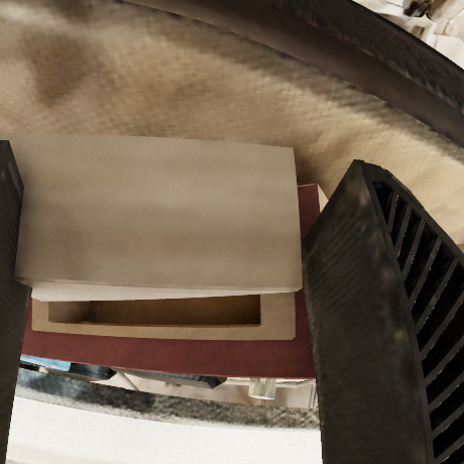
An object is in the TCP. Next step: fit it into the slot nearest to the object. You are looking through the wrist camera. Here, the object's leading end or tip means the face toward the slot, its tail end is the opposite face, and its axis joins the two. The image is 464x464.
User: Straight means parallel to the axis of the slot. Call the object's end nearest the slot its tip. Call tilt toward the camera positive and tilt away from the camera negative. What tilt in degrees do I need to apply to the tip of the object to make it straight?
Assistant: -9.5°
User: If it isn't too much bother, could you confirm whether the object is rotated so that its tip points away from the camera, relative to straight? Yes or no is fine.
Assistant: No
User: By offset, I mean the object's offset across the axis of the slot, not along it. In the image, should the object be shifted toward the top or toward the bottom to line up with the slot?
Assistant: Toward the bottom
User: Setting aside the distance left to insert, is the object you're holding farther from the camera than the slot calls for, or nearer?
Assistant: Nearer
